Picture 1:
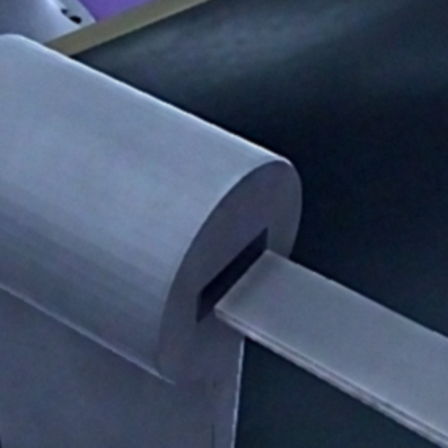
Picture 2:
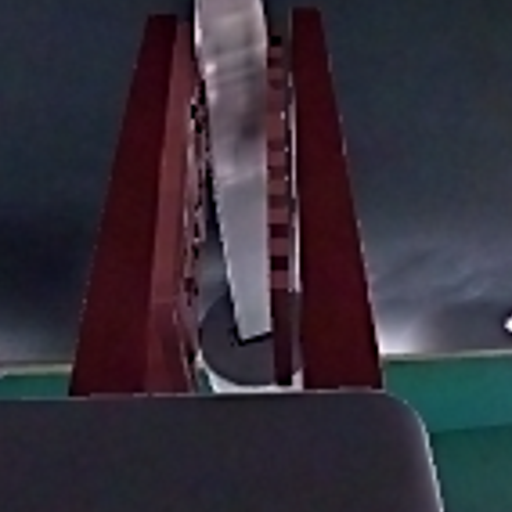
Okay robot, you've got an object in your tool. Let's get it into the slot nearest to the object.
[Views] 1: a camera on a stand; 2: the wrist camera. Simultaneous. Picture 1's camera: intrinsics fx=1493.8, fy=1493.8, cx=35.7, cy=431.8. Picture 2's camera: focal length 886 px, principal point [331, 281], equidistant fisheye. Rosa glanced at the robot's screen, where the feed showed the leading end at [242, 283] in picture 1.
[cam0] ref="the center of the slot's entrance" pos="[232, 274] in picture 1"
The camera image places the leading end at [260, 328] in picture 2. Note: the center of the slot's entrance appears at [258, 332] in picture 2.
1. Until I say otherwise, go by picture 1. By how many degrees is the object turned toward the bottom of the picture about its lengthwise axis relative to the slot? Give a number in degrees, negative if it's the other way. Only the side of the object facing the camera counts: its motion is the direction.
11

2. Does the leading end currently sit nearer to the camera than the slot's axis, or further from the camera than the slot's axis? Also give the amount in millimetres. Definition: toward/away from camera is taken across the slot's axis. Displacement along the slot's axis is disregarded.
Nearer, 0.5 mm

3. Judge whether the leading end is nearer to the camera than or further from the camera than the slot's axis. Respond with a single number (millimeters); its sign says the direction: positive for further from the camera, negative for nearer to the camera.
-0.5

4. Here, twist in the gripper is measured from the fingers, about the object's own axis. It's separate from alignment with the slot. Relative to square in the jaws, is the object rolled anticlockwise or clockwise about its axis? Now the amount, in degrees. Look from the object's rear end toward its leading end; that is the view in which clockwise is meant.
Anticlockwise, 19°

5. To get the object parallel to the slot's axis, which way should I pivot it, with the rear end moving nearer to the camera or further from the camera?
Further

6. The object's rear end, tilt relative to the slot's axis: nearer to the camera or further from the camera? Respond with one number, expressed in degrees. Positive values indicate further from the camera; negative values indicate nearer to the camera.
-5

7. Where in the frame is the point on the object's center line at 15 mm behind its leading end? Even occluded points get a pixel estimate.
[371, 353]

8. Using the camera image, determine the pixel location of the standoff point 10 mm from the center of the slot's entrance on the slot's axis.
[320, 320]

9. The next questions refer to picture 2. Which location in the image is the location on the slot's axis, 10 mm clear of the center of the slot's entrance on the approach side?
[252, 305]

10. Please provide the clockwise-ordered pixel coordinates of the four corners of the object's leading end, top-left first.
[238, 331], [279, 317], [283, 326], [241, 340]

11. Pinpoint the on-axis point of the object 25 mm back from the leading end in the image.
[254, 259]

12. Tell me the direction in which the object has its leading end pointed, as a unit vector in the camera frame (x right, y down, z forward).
[-0.03, 0.51, 0.86]

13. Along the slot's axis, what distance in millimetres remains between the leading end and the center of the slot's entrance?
1.5 mm

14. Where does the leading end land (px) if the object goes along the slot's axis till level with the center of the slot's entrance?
[261, 332]

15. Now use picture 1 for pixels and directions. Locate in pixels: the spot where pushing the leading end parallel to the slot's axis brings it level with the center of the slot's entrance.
[229, 276]

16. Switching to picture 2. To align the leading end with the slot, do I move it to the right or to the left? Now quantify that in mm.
Left, 0.5 mm

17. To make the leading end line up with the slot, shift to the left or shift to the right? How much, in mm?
Left, 0.5 mm

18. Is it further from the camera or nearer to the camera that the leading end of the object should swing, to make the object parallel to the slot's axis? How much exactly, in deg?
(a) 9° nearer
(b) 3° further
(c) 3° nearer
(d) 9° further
c

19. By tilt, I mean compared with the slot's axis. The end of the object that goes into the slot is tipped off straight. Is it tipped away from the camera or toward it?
away
